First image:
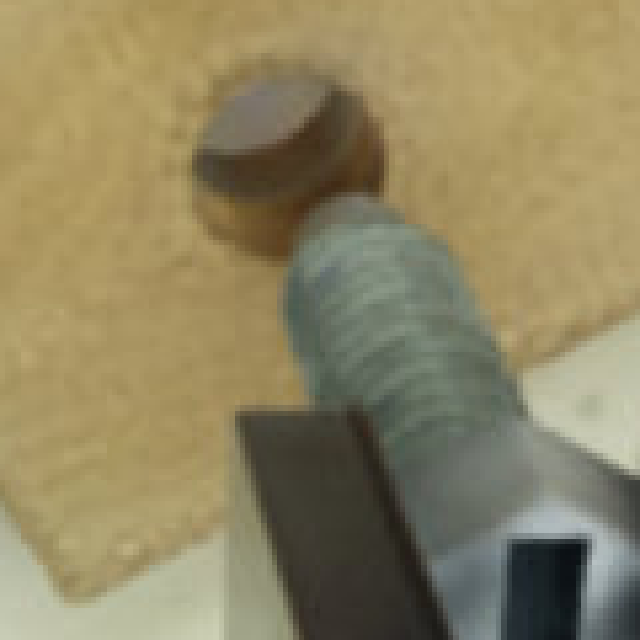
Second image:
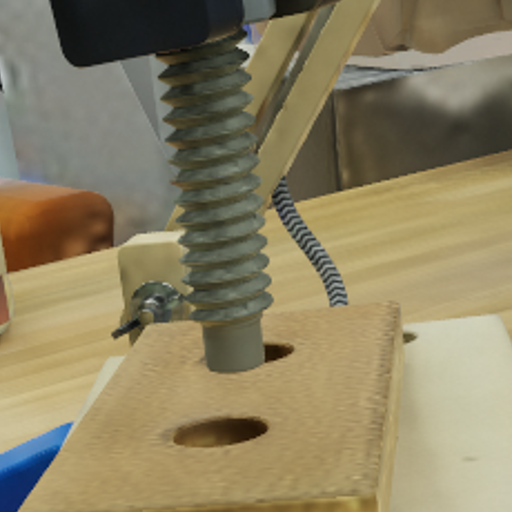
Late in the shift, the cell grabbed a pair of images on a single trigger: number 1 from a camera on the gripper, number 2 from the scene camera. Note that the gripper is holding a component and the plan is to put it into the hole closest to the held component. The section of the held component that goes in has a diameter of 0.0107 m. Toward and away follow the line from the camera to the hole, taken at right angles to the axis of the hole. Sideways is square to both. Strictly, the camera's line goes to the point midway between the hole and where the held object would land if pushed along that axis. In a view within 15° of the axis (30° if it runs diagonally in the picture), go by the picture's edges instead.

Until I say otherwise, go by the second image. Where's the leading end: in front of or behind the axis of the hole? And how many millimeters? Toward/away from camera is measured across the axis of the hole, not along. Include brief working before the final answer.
The second image: leading end at (235, 366), hole at (220, 431)
The first image: leading end at (350, 245), hole at (290, 170)
Let g be the gap along the axis, d the offset away from the second image's camera, and s the offset to the right in the second image
s ≈ 3.0 mm
In the second image it looks 7.7 mm out along the axis: 0.96 g + 0.3 d = 7.7
In the first image it looks 1.6 mm across the axis (right is positive): 0.96 d + 0.27 s = 1.6
Solving: g = 7.8 mm, d = 0.8 mm
=> behind, 0.8 mm

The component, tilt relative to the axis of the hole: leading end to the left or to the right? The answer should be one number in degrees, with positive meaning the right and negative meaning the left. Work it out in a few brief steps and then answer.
Leading end at (235, 366)
30 mm back along its center line: (209, 123)
If it were straight, that would be at (205, 123)
The difference has a component of 3.5 px to the right
At about 8.45 px/mm, that's 3.5 / 8.45 = 0.4 mm
Its back end leans asin(0.4 / 30) = 1° that way, so its leading end points to the left
=> -1
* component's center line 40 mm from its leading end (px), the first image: (486, 571)
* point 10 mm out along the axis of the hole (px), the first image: (316, 233)
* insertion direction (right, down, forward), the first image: [-0.11, -0.48, 0.87]
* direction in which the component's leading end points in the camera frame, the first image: [-0.11, -0.50, 0.86]
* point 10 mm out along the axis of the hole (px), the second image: (210, 354)
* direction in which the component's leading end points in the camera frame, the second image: [0.13, 0.92, 0.36]
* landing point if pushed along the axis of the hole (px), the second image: (243, 426)
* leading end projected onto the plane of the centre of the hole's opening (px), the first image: (328, 195)
